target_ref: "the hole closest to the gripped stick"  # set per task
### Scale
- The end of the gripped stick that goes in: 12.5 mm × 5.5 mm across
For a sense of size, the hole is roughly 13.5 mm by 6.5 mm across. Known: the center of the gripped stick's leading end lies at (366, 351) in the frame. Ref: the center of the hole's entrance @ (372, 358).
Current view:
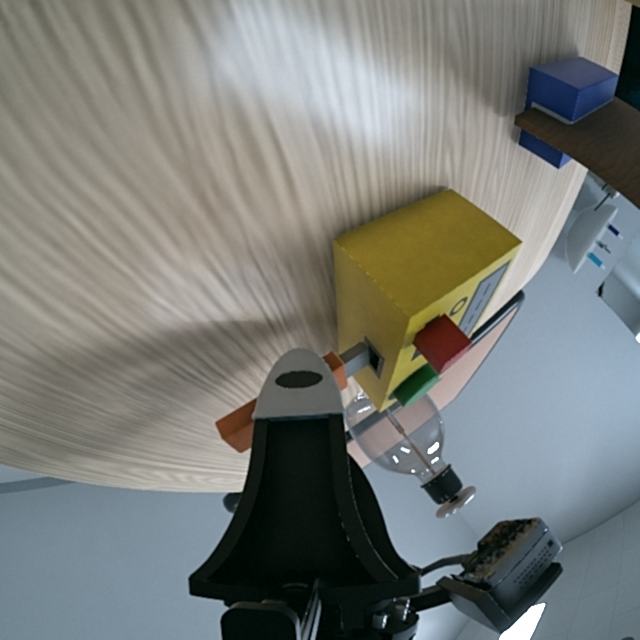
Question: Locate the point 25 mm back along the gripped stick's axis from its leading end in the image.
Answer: (320, 381)
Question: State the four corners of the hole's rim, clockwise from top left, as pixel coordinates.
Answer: (368, 345), (379, 357), (376, 370), (367, 359)
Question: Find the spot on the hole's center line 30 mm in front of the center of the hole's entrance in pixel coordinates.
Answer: (319, 392)
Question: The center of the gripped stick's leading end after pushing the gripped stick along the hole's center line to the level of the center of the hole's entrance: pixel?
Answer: (372, 347)
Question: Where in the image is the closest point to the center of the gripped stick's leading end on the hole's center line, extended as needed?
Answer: (367, 362)
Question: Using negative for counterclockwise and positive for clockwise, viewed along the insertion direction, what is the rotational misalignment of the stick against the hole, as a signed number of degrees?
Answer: -9°
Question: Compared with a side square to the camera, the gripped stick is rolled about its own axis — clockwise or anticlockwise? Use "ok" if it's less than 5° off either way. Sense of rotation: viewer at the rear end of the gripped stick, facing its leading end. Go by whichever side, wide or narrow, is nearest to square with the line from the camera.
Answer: Anticlockwise
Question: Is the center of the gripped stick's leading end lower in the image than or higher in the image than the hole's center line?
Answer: Higher
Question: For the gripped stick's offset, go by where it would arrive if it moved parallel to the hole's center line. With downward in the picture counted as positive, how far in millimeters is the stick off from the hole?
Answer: -4.3 mm
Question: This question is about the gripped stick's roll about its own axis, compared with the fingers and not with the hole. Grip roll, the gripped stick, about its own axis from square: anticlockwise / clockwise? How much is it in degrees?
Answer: 10° anticlockwise
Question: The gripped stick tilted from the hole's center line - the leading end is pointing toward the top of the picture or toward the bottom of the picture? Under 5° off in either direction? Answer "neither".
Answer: neither
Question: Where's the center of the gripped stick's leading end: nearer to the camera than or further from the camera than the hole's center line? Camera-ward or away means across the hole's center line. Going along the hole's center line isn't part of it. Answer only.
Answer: Nearer
